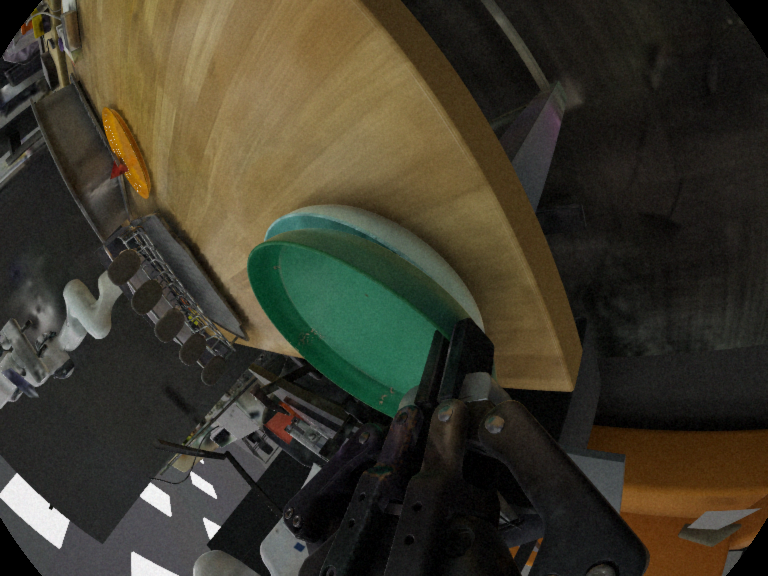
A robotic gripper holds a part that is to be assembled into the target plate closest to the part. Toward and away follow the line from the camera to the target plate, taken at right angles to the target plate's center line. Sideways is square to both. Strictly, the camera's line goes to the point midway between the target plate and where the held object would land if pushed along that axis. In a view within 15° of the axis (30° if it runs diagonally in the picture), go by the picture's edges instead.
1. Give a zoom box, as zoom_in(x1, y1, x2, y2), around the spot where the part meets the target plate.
zoom_in(230, 116, 690, 576)
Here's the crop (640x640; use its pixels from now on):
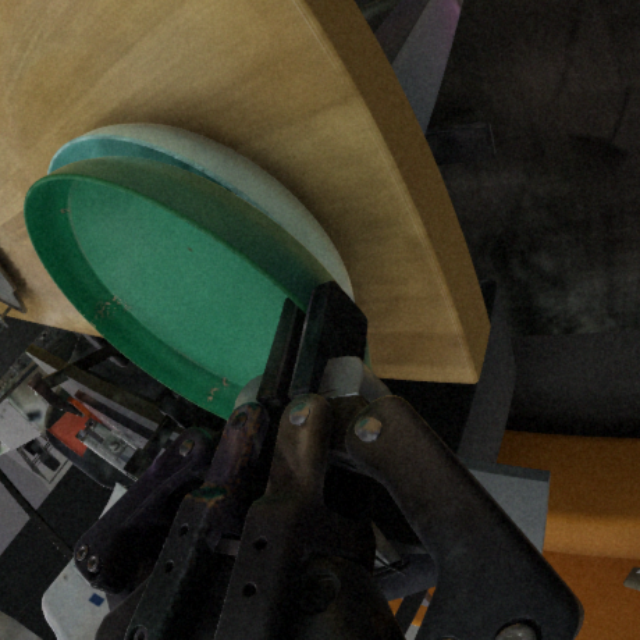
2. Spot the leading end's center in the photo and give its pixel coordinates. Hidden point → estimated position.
(200, 300)
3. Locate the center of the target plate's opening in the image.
(178, 292)
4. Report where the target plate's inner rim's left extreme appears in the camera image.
(48, 188)
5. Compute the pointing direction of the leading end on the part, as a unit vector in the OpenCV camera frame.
[0.52, -0.67, 0.53]
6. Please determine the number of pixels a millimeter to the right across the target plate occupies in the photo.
2.0
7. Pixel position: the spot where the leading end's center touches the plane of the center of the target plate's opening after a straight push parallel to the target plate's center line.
(203, 297)
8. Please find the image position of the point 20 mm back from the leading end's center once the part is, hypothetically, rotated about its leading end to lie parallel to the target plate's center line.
(177, 332)
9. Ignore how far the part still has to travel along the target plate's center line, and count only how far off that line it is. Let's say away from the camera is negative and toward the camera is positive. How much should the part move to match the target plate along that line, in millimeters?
-12.8 mm
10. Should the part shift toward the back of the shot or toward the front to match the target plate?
Toward the back
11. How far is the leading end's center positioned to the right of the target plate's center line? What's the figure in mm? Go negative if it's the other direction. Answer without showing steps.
11.3
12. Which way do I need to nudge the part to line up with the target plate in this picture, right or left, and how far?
Left, 11.3 mm
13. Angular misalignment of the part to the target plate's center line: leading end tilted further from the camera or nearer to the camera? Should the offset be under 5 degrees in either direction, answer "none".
none
